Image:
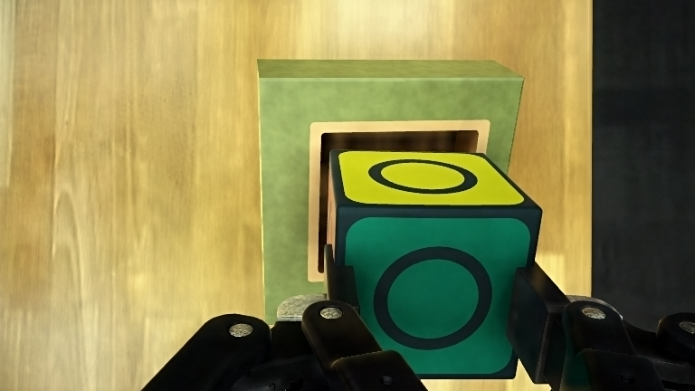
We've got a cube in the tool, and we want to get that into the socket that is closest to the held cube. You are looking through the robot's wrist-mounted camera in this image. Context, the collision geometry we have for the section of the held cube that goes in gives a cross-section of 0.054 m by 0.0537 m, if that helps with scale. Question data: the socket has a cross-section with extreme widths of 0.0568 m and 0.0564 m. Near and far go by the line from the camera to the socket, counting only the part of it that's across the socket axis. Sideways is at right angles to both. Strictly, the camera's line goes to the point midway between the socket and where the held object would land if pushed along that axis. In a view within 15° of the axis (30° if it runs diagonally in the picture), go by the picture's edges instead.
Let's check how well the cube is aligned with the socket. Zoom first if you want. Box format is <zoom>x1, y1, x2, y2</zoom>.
<zoom>230, 0, 610, 380</zoom>
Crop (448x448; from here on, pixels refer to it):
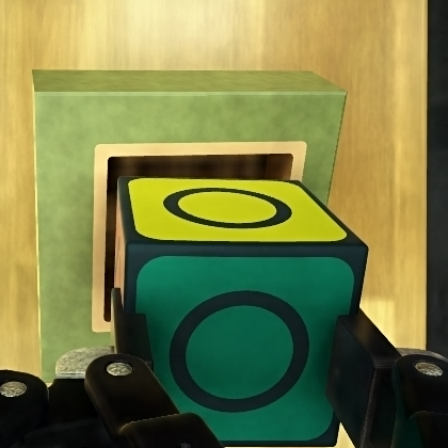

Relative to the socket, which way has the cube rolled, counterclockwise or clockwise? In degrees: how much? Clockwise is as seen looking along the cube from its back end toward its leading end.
clockwise, 0.5°

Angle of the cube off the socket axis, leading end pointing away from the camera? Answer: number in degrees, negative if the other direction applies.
+8.4

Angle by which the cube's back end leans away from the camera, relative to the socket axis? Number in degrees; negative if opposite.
-8.4

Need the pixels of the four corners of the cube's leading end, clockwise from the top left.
(117, 174), (301, 179), (281, 340), (112, 339)

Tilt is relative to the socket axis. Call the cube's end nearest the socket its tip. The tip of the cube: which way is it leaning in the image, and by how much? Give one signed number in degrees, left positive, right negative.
-2.7°

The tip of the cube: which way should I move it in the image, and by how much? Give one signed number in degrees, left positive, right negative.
2.7°

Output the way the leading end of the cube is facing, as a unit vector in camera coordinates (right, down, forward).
[-0.06, -0.34, 0.94]

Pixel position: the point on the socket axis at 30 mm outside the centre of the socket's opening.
(222, 289)

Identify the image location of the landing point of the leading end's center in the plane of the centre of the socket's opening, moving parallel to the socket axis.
(197, 249)

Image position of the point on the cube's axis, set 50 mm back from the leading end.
(235, 343)

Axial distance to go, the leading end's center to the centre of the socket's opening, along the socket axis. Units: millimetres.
8.2 mm

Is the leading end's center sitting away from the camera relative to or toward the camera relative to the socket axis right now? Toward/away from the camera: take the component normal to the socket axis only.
away

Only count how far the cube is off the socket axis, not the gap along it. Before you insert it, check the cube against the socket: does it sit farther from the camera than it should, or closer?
Farther

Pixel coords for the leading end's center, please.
(203, 262)

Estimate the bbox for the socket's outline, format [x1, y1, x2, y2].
[103, 153, 294, 322]

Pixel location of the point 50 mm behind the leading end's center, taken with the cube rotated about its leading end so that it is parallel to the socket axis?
(256, 361)

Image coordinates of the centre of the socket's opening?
(195, 240)
